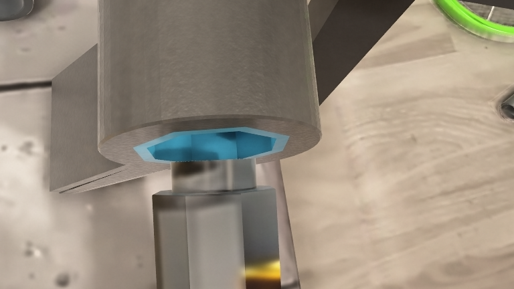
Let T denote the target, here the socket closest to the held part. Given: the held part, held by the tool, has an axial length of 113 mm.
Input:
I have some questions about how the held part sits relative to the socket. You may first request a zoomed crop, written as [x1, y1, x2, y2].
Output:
[30, 9, 310, 289]
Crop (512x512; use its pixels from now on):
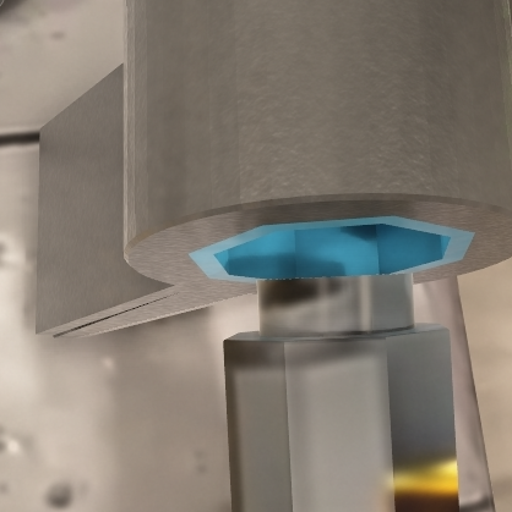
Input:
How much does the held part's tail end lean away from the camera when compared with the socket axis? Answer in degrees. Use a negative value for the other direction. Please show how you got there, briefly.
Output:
If it were straight, the held part would be seen about 78° from end-on
It's seen about 91° from end-on
Its tail end leans 91 - 78 = 13° away from the camera, so its leading end points toward the camera
Final answer: 13
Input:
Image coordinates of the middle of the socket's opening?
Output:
(334, 256)
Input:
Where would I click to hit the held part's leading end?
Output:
(334, 274)
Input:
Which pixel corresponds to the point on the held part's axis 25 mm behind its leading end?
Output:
(344, 455)
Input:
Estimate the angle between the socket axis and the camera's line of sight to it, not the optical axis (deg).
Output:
77 deg
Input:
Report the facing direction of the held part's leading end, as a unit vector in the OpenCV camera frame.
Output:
[-0.05, -1.00, 0.01]
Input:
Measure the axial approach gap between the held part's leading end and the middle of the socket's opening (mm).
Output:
2.6 mm
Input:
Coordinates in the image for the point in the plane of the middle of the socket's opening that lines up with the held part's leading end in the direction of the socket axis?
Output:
(333, 257)
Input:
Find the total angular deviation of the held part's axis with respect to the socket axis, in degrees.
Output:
13 deg
